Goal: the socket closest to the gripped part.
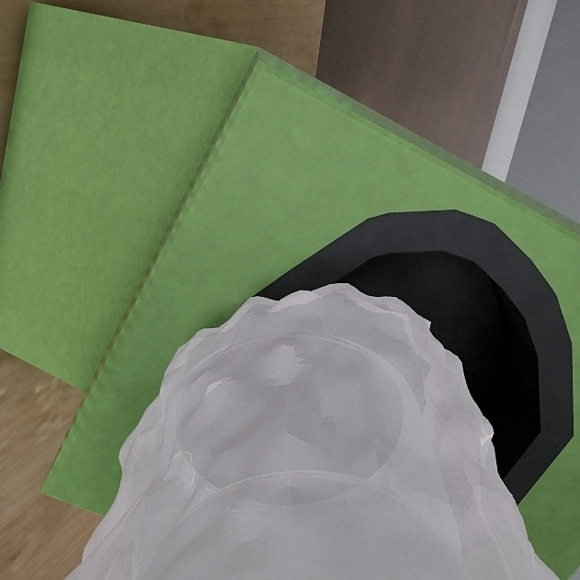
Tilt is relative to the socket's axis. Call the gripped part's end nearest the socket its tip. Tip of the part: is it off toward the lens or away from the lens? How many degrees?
Toward the lens, 7°

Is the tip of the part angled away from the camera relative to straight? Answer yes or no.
no

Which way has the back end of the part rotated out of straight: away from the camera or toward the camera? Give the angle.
Away from the camera, 7°

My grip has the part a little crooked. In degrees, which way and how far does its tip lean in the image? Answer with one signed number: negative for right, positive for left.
-2°

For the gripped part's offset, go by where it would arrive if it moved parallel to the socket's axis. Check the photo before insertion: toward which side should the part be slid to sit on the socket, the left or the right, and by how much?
The right, 14.4 mm

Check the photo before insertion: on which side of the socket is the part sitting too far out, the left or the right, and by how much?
The left, 14.4 mm

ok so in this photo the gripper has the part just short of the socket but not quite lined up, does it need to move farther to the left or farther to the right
farther to the right

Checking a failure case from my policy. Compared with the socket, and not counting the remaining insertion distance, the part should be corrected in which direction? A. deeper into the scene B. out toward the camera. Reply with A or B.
A
